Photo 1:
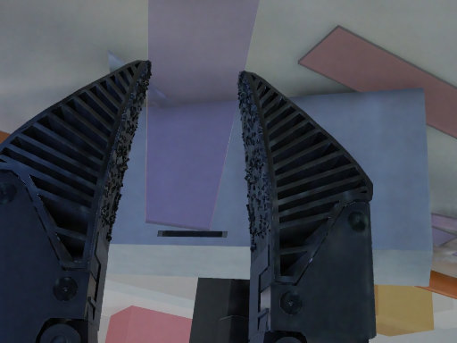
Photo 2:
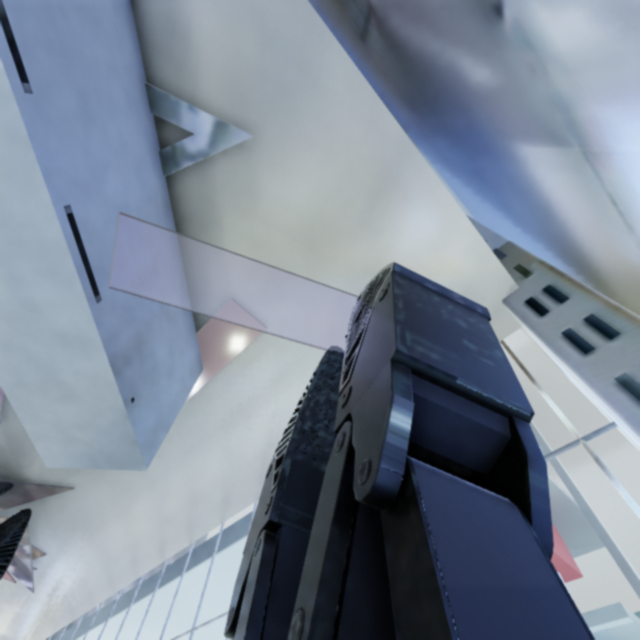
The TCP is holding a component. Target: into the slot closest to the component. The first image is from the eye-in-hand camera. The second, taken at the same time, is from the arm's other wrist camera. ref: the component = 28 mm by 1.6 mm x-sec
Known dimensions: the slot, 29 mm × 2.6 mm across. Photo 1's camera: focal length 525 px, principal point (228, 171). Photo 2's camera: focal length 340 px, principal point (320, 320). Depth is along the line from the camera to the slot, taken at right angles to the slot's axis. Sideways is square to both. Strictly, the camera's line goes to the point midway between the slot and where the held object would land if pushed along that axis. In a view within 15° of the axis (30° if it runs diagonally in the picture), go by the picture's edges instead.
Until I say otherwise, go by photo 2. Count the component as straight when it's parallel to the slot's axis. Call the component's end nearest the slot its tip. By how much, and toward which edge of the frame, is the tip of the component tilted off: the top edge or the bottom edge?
19° toward the top edge
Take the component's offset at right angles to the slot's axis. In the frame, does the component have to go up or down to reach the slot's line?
It has to go down in the frame.
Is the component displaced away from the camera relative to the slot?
No
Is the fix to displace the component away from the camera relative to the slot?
Yes
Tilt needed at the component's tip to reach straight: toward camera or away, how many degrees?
Away, 17°
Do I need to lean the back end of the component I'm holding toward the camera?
Yes.
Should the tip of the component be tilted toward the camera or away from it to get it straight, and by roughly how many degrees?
Away from the camera, 17°
